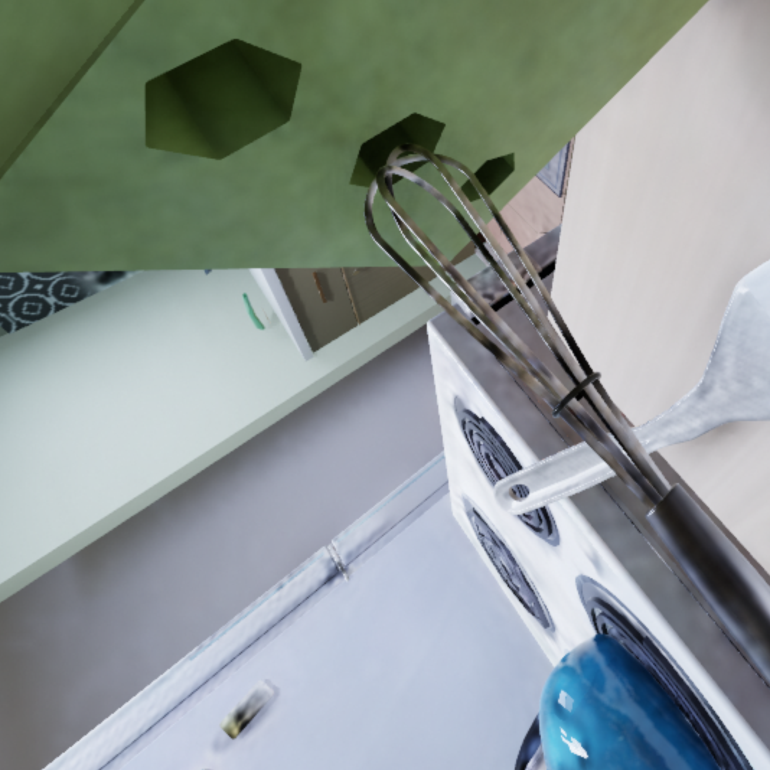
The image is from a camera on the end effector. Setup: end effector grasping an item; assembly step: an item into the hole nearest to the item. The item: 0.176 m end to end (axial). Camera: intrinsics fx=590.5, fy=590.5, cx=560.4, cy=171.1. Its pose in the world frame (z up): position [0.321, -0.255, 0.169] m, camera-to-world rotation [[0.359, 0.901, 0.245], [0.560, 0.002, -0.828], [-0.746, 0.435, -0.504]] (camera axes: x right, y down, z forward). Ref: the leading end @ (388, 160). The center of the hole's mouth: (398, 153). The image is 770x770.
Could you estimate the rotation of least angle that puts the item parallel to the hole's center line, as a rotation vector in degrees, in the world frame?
[0, 0, -3]
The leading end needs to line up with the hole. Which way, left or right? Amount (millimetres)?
2 mm right
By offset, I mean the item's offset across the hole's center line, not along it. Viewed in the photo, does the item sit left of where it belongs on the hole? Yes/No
Yes
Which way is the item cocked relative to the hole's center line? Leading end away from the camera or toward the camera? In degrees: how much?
3° away
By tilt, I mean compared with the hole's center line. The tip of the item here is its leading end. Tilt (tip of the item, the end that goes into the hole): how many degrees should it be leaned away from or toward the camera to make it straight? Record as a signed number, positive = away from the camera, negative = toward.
-3°
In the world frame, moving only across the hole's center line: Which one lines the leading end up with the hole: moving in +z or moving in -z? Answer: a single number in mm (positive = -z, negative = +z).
4
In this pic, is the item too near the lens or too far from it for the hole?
Too near
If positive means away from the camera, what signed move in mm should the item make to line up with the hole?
+6 mm
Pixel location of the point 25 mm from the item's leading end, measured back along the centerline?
(476, 270)
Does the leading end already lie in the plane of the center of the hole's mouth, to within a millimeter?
No
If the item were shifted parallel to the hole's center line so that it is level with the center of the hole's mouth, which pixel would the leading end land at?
(377, 146)
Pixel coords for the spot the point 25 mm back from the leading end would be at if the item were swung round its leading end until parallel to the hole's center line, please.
(476, 274)
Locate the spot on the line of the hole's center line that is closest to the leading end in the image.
(409, 166)
